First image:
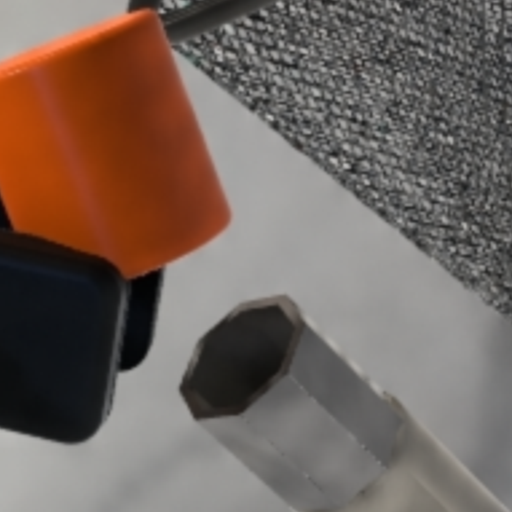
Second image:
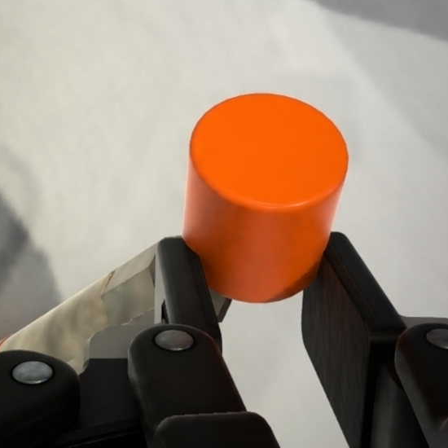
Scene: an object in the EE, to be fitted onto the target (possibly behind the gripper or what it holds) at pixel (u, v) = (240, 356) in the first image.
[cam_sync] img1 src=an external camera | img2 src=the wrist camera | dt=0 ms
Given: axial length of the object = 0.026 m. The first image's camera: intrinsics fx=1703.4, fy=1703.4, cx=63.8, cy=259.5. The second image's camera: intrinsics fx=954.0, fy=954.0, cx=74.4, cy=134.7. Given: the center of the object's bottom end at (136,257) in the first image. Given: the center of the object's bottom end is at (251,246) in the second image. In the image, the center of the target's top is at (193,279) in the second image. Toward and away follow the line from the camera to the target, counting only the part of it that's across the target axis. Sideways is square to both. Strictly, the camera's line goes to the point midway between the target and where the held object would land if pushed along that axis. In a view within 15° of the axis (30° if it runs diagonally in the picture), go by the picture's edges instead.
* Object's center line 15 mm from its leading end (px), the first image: (91,137)

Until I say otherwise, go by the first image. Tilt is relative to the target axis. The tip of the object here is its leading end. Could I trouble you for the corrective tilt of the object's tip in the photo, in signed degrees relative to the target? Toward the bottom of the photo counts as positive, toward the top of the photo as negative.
-24.5°

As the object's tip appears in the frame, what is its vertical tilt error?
Tip tilted down
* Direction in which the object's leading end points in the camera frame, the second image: [0.03, 0.67, 0.74]
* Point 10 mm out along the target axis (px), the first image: (190,308)
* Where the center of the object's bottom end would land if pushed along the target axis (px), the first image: (239,356)
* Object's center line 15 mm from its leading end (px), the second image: (260,192)
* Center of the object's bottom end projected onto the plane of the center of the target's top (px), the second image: (193,279)

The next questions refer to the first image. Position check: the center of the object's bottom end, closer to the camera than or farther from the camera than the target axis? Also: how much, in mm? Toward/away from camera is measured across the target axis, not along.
0 mm

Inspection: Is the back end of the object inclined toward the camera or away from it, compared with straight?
The back end is inclined 17.8° away from the camera.

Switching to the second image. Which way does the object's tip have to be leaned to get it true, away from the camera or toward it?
Toward

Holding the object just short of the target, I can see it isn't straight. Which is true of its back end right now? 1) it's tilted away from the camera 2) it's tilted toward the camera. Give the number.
2
